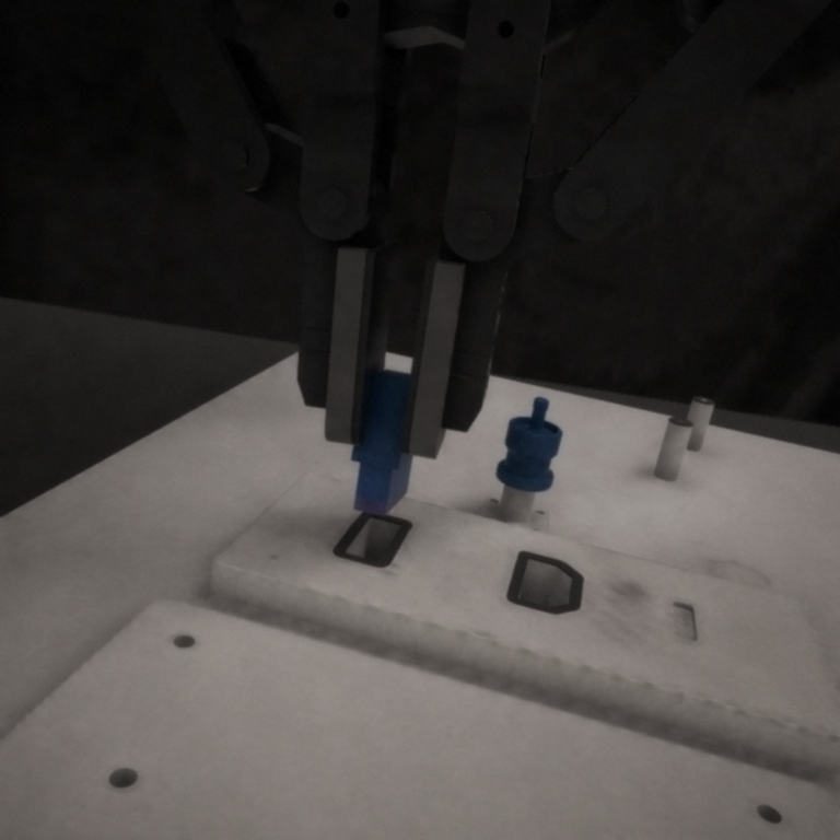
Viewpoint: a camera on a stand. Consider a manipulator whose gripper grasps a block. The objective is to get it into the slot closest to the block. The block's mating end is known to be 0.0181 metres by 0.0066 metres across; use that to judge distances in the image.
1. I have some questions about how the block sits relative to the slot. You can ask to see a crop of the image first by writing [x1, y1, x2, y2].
[230, 330, 540, 640]
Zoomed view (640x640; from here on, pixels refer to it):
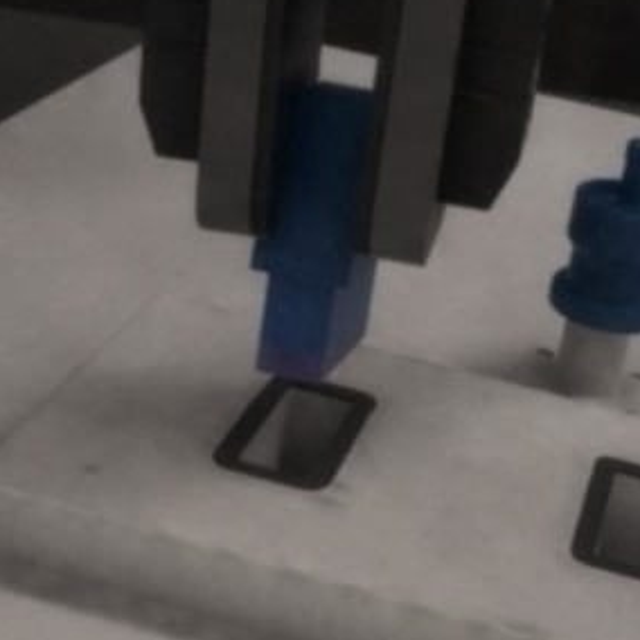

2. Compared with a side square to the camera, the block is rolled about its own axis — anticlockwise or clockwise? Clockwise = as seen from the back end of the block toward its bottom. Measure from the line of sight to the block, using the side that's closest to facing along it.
clockwise

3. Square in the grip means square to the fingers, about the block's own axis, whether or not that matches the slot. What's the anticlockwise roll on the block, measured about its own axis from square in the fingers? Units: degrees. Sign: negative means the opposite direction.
-6

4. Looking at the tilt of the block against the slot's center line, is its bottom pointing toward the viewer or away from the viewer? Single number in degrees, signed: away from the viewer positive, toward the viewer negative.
-6

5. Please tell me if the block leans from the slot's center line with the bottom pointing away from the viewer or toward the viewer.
toward

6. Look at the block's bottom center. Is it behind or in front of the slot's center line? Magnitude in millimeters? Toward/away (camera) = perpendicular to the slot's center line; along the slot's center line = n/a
0.0 mm

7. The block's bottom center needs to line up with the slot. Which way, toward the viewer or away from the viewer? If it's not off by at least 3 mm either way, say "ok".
ok

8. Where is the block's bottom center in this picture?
[312, 353]

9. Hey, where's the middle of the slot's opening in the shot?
[298, 427]

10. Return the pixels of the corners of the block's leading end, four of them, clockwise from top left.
[254, 371], [306, 323], [365, 337], [319, 386]

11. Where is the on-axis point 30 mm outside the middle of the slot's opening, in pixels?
[344, 152]

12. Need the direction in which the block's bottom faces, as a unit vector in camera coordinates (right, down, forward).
[-0.16, 0.96, 0.22]

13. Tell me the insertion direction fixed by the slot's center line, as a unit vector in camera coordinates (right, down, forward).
[-0.17, 0.93, 0.32]

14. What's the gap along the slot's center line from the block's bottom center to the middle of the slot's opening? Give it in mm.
8.4 mm

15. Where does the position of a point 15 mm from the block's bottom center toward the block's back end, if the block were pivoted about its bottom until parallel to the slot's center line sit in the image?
[335, 215]

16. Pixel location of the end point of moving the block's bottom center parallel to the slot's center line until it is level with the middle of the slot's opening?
[299, 427]

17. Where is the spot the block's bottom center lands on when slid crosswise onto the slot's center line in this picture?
[310, 353]
